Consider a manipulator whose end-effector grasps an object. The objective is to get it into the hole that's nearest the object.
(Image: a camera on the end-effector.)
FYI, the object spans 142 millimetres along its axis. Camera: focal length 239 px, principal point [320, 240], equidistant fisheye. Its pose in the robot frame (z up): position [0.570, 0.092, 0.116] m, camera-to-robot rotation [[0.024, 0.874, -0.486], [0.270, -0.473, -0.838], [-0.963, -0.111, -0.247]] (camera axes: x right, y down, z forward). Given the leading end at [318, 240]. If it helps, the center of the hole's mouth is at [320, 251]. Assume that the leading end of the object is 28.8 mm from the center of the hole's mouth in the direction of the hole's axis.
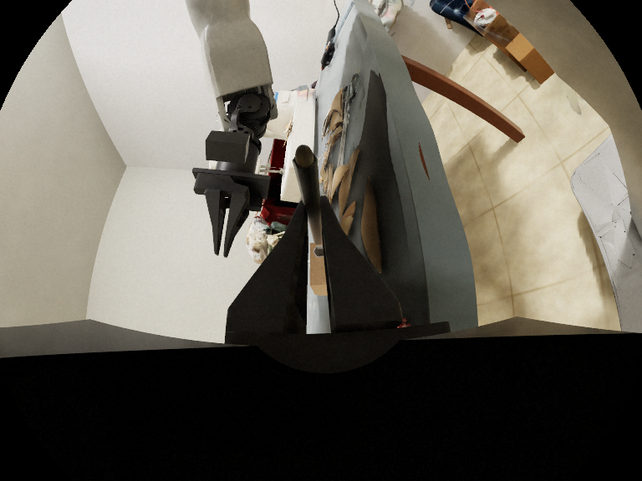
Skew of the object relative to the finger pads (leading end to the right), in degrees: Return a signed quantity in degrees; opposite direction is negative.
0
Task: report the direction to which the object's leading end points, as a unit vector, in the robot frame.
[-0.29, -0.91, -0.29]
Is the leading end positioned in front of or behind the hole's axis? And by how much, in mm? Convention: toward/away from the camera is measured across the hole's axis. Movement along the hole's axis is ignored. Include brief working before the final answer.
Leading end at [318, 240], hole at [320, 251]
Gap along the axis ≈ 28.8 mm
Pushed straight in, it lands at [321, 254]
Its miss has a component of 3.5 px toward the viewer
Scale that way ≈ 0.89 px/mm
Offset = 3.5 / 0.89 = 3.9 mm
Final answer: in front, 3.9 mm
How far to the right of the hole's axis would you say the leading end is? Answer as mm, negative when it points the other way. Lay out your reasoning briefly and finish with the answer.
Leading end at [318, 240], hole at [320, 251]
Gap along the axis ≈ 28.8 mm
Pushed straight in, it lands at [321, 254]
Its miss has a component of 1.1 px to the right
Scale that way ≈ 1.0 px/mm
Offset = 1.1 / 1.0 = 1.1 mm
Final answer: 1.1
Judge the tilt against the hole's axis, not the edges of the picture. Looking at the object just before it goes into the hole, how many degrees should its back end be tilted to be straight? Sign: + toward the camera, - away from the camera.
-17°
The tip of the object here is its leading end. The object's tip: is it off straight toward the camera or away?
Away, by 17°.
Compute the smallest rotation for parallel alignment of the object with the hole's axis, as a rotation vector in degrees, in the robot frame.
[5, -6, 16]
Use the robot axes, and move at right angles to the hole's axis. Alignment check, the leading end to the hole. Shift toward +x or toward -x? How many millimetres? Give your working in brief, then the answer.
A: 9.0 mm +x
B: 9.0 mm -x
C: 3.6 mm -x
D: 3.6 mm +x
Move to the right ≈ -1.1 mm, along [-0.22, 0.37, -0.90]
Move away from the viewer ≈ 3.9 mm, along [-0.98, -0.08, 0.20]
x: -1.1 × -0.22 + 3.9 × -0.98 = -3.6 mm
Final answer: C
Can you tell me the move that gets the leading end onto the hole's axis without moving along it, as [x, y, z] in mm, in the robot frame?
[-3.6, -0.7, 1.8]
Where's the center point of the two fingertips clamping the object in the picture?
[313, 205]
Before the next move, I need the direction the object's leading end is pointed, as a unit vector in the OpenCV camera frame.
[0.02, 0.21, 0.98]
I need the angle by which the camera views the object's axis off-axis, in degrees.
12°
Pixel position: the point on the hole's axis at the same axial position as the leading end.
[316, 237]
